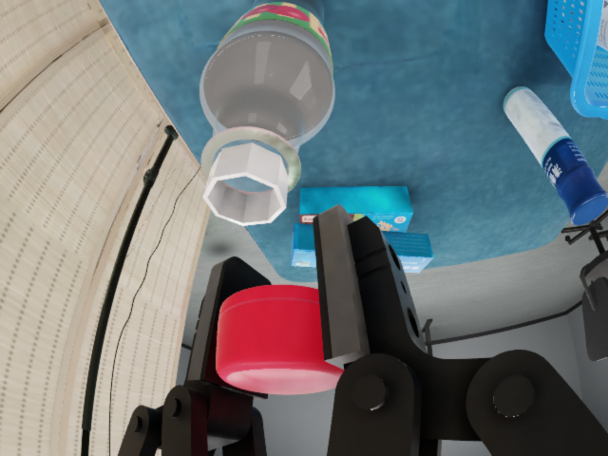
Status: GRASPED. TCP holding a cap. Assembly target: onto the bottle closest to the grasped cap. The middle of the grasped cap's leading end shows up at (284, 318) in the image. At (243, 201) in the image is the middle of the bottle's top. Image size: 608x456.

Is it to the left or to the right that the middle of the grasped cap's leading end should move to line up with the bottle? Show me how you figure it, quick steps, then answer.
Leading end at (284, 318), bottle at (243, 201)
Gap along the axis ≈ 34.1 mm
Pushed straight on, it lands at (290, 204)
Its miss has a component of 46.9 px to the right
Scale that way ≈ 3.38 px/mm
Offset = 46.9 / 3.38 = 13.9 mm
Answer: Left
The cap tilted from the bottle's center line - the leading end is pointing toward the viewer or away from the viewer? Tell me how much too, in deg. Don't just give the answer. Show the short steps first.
If it were straight, the cap would be seen about 74° from end-on
It's seen about 64° from end-on
Its rear end leans 74 - 64 = 10° toward the viewer, so its leading end points away from the viewer
Answer: Away, 10°
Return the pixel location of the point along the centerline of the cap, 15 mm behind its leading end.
(283, 379)
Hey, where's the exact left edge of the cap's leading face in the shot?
(220, 312)
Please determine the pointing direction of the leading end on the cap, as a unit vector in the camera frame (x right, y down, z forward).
[-0.02, -0.72, 0.69]
